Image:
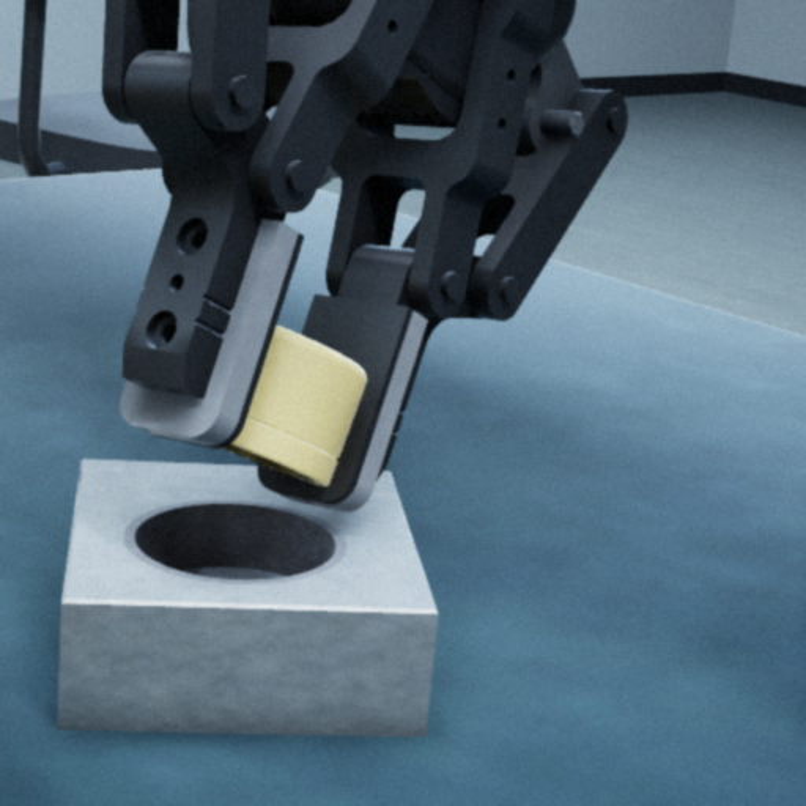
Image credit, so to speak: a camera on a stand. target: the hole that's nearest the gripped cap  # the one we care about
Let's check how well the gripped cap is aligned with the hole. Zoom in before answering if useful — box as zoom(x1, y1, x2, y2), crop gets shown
zoom(30, 270, 400, 640)
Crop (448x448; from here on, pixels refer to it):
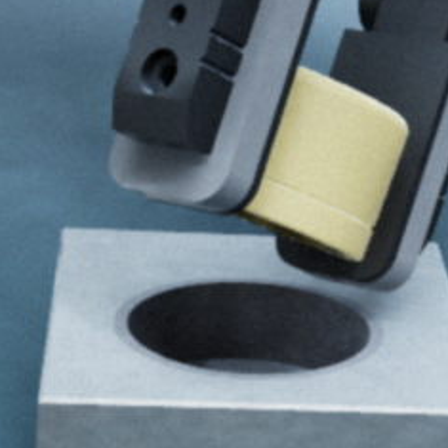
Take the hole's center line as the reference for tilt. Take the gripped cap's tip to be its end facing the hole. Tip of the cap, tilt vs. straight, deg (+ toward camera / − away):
22°
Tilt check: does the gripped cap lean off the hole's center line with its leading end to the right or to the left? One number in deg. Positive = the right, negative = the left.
-19
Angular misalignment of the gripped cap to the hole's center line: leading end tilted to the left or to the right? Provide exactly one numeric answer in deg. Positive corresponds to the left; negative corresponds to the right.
19
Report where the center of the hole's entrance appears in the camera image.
(249, 325)
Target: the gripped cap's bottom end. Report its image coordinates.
(256, 219)
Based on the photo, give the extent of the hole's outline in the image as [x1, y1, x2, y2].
[126, 282, 369, 374]
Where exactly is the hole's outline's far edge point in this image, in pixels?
(252, 282)
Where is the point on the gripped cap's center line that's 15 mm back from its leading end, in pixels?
(296, 122)
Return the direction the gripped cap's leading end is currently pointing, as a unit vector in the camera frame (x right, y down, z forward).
[-0.37, 0.92, -0.10]
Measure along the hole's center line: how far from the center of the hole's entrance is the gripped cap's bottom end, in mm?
16.5 mm
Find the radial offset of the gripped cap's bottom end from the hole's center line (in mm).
0.6
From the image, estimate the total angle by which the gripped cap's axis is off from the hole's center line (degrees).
29
